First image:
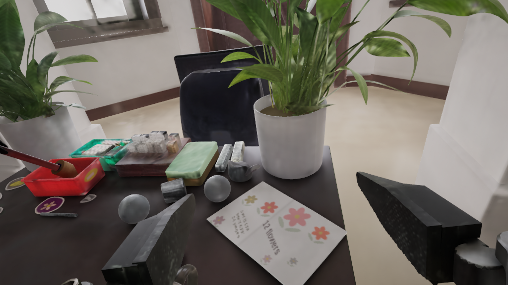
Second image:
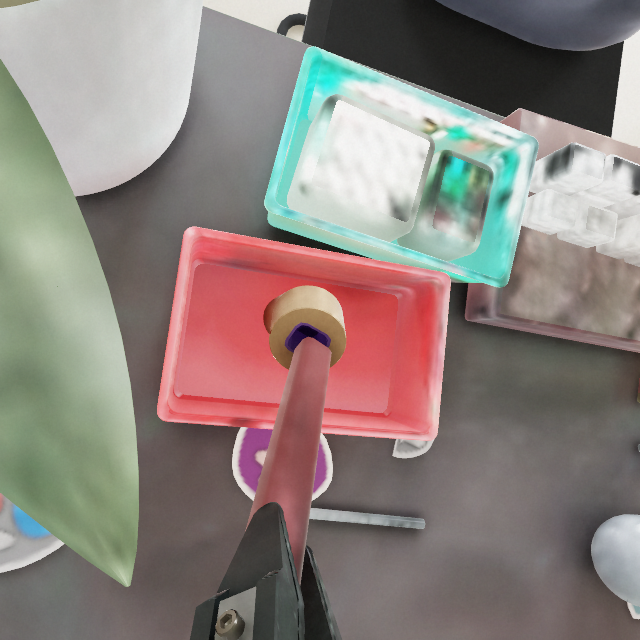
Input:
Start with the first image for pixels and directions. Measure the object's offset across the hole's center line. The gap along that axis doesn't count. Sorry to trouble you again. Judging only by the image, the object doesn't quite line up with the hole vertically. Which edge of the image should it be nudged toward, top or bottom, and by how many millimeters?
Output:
Top, 2.5 mm

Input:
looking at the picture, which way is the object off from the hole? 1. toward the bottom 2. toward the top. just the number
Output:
1

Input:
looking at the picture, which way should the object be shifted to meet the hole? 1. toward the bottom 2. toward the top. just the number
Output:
2

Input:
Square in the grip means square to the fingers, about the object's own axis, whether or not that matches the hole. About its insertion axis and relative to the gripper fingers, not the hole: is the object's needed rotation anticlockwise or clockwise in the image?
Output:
clockwise

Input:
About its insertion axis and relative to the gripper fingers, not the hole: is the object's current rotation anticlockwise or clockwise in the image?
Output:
anticlockwise

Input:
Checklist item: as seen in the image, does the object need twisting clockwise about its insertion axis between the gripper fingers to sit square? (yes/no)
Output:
Yes

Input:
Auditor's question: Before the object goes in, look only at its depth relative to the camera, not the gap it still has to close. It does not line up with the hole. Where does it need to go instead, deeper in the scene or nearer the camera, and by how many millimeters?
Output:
Deeper in the scene, 4.4 mm

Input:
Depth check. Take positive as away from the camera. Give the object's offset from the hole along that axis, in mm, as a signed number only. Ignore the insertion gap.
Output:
-4.4

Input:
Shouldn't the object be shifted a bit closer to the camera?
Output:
No

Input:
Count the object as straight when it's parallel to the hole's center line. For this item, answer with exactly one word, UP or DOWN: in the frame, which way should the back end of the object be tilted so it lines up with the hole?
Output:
UP

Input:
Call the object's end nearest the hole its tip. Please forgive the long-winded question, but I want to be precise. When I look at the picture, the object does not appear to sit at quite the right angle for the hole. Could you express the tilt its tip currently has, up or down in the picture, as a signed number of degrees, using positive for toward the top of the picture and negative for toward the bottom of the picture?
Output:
+3°

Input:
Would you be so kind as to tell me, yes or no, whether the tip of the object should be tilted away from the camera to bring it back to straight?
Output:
Yes

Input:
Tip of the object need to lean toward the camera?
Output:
No

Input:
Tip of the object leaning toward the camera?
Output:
Yes
